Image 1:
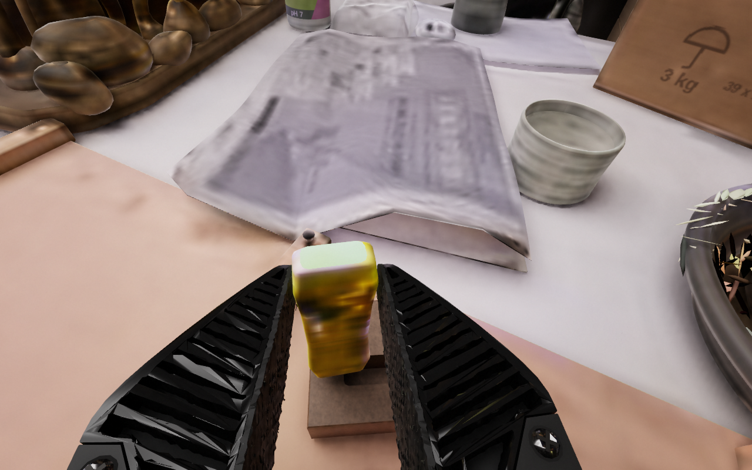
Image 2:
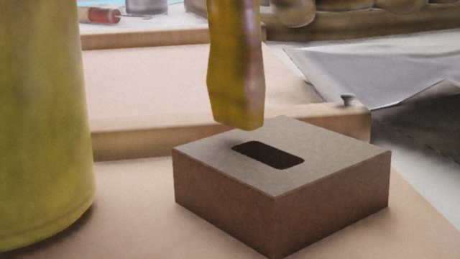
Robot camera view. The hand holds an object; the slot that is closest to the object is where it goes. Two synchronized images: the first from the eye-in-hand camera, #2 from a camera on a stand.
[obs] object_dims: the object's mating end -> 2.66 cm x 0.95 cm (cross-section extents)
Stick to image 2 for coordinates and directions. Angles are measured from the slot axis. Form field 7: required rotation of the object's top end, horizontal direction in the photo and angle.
Right, 3°

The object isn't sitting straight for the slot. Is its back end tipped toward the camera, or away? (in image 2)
Toward

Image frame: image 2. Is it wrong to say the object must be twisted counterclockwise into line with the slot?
Yes

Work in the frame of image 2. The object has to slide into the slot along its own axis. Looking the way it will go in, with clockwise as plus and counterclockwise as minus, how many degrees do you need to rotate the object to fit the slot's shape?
+7°

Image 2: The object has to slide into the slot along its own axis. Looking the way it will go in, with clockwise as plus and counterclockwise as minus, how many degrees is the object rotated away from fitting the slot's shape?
-7°

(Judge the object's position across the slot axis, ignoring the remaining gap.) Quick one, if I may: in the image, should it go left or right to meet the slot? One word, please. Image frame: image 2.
right

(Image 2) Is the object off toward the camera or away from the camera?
away from the camera

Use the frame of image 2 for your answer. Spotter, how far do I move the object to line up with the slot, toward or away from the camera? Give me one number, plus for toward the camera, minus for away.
+13.0 mm

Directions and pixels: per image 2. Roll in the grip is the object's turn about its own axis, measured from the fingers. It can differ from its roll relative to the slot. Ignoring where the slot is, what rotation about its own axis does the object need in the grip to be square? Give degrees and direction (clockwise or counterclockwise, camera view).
7° clockwise

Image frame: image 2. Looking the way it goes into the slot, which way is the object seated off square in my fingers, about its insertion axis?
Counterclockwise

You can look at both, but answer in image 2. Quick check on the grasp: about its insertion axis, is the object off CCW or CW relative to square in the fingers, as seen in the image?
CCW
